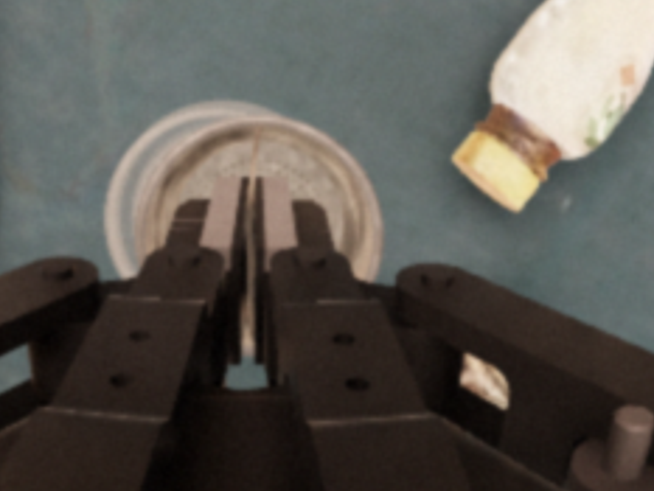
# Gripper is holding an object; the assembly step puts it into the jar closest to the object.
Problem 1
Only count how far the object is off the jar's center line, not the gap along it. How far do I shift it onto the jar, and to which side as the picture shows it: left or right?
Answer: 15.9 mm to the left
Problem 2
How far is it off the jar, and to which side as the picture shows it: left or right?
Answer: 15.9 mm to the right
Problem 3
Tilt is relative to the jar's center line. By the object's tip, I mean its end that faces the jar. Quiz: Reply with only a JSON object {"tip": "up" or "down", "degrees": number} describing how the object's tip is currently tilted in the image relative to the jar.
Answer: {"tip": "up", "degrees": 9}
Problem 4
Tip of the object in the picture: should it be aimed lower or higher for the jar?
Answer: lower
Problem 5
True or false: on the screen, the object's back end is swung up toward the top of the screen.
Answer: False
